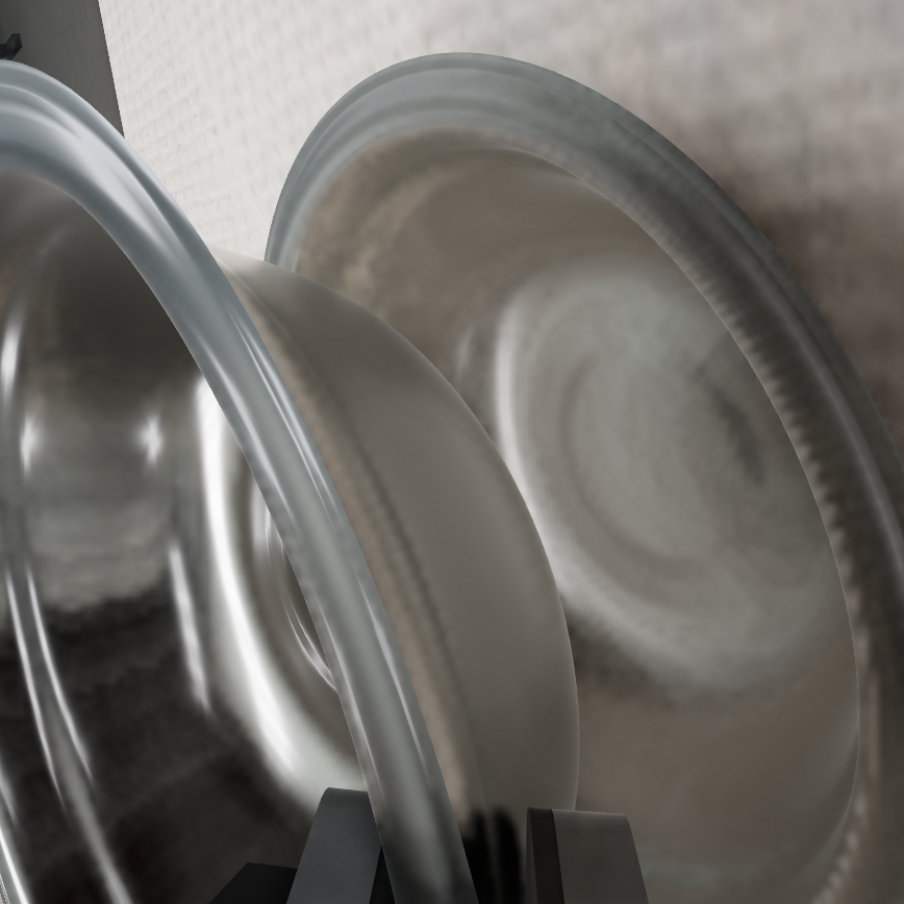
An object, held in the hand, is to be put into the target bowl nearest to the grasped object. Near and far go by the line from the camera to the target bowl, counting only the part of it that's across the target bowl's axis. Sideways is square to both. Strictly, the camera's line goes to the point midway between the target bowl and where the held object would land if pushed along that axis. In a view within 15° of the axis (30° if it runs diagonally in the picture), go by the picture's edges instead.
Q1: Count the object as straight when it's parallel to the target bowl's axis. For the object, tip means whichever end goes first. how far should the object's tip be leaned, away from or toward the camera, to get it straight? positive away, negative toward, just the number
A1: -11°

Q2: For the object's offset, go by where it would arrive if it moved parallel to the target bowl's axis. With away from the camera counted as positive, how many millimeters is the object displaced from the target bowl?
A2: 6.0 mm

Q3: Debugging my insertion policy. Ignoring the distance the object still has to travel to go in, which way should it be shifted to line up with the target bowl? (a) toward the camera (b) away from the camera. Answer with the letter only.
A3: a

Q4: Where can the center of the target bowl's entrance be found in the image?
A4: (448, 536)

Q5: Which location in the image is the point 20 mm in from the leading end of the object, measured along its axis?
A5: (239, 629)

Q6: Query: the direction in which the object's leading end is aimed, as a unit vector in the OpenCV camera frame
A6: [0.75, -0.15, 0.64]

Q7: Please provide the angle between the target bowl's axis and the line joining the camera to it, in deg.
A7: 59

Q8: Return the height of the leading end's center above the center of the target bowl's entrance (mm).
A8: 13.7

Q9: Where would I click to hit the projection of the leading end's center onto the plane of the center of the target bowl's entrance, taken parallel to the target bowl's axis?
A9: (432, 549)

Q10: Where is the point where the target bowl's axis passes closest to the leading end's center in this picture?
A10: (370, 567)

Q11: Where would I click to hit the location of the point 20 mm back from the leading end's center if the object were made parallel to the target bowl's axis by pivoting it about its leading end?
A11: (229, 631)
